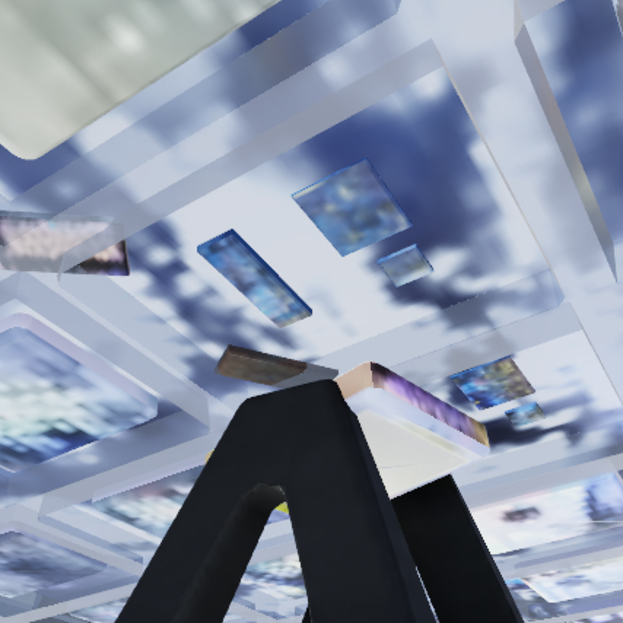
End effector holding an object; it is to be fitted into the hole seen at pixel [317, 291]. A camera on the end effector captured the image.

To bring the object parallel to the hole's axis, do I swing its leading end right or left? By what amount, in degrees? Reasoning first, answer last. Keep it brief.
Leading end at (343, 438)
10 mm back along its center line: (349, 502)
If it were straight, that would be at (346, 502)
The difference has a component of 2.6 px right
At about 7.29 px/mm, that's 2.6 / 7.29 = 0.4 mm
Its rear end leans asin(0.4 / 10) = 2° that way, so its leading end points left
So: right, 2°
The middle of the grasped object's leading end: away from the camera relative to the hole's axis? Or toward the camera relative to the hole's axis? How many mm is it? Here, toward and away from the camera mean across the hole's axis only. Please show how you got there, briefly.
Leading end at (343, 438), hole at (317, 291)
Gap along the axis ≈ 3.1 mm
Pushed straight in, it lands at (342, 420)
Its miss has a component of 127.5 px away from the camera
Scale that way ≈ 4.46 px/mm
Offset = 127.5 / 4.46 = 28.6 mm
So: away, 28.6 mm
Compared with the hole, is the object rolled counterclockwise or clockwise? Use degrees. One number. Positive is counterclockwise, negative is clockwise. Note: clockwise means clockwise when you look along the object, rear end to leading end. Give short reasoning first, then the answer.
Across its leading end, its midline runs from (266, 478) to (434, 391)
Matched to the hole, that would run from (251, 471) to (447, 401)
So it's rolled about 12° counterclockwise
So: 12
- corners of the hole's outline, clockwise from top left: (48, 279), (443, 65), (569, 303), (246, 420)
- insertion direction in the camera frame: [-0.03, -0.89, 0.46]
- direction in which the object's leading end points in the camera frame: [-0.06, -0.89, 0.46]
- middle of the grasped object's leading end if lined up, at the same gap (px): (318, 313)
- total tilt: 2°
